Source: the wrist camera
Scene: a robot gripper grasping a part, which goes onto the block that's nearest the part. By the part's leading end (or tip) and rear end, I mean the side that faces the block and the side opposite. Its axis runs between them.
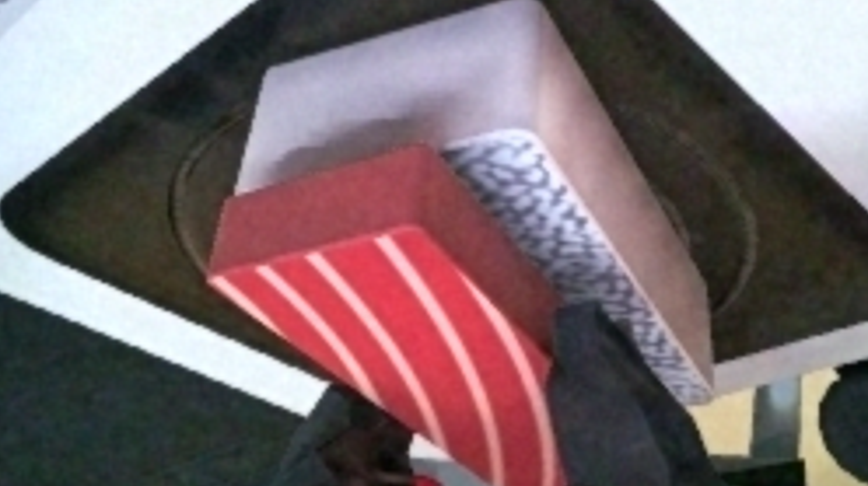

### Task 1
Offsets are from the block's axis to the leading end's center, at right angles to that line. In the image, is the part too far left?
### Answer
Yes
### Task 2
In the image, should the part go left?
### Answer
No
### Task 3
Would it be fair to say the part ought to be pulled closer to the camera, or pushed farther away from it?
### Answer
pushed
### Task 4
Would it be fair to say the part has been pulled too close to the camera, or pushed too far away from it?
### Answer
pulled
